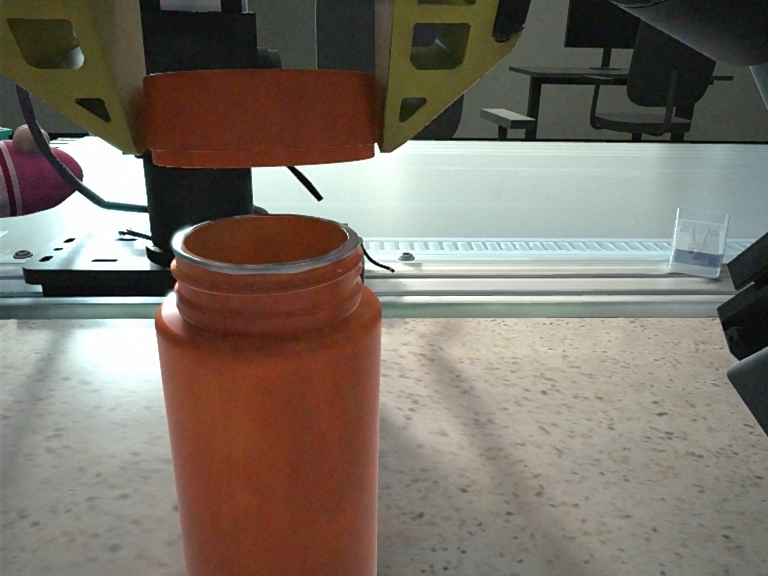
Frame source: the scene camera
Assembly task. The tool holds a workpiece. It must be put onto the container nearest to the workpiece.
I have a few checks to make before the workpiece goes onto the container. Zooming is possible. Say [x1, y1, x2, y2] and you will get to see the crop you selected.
[30, 20, 360, 350]
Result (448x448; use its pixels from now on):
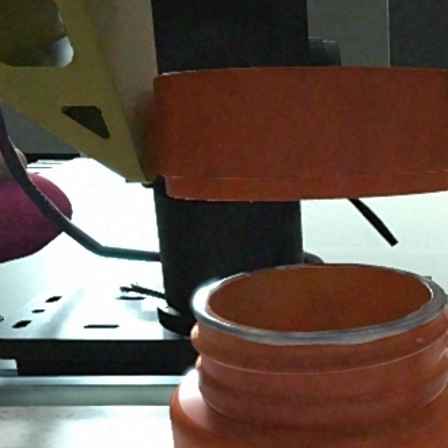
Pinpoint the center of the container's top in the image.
[322, 294]
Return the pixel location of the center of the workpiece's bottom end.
[321, 188]
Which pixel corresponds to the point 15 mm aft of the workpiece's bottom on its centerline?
[315, 96]
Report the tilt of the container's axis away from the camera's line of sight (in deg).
73 degrees
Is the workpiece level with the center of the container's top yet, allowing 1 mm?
No
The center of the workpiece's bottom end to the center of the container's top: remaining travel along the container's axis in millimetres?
15.6 mm
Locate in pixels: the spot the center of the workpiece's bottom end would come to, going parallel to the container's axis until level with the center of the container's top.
[325, 277]
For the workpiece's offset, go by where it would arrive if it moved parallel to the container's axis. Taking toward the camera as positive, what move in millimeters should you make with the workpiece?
10.0 mm
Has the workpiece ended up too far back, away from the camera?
Yes
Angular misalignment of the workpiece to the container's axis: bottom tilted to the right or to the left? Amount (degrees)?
Right, 1 degree
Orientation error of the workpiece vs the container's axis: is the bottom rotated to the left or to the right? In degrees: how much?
Right, 1 degree
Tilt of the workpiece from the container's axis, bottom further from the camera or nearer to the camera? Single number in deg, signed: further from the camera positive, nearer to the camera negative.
-7
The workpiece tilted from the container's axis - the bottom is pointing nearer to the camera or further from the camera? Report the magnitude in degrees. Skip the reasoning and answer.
Nearer, 7 degrees
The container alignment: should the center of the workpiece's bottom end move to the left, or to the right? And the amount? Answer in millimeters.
Left, 0.7 mm
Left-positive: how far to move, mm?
0.7 mm
